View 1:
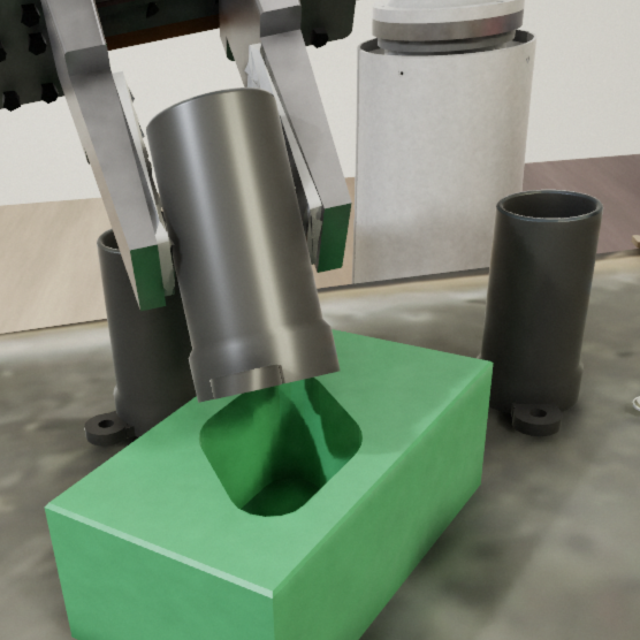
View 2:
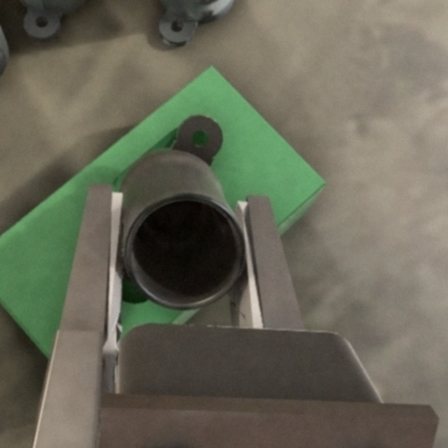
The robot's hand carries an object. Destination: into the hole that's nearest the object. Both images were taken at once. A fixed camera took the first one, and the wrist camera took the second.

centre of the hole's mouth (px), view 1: [279, 435]
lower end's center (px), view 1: [268, 386]
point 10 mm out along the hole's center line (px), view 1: [277, 383]
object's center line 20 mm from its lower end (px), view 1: [242, 266]
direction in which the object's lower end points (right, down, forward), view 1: [0.22, 0.97, 0.07]
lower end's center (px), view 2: [169, 199]
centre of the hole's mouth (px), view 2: [162, 211]
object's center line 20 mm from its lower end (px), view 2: [175, 219]
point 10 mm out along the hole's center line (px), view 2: [162, 199]
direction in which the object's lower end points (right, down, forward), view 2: [-0.11, -0.24, 0.96]
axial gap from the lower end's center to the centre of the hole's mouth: 10 mm
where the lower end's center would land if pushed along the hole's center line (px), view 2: [168, 210]
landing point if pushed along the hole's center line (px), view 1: [271, 437]
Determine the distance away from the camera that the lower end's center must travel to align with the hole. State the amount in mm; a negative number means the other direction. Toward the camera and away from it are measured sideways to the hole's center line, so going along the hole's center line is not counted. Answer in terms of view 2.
0
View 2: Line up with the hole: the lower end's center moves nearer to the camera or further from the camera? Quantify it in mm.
0 mm
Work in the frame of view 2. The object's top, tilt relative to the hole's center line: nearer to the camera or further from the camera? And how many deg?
29° nearer
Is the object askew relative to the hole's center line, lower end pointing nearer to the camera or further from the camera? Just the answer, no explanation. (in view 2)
further
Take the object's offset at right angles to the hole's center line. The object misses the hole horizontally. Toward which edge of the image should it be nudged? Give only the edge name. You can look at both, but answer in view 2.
left
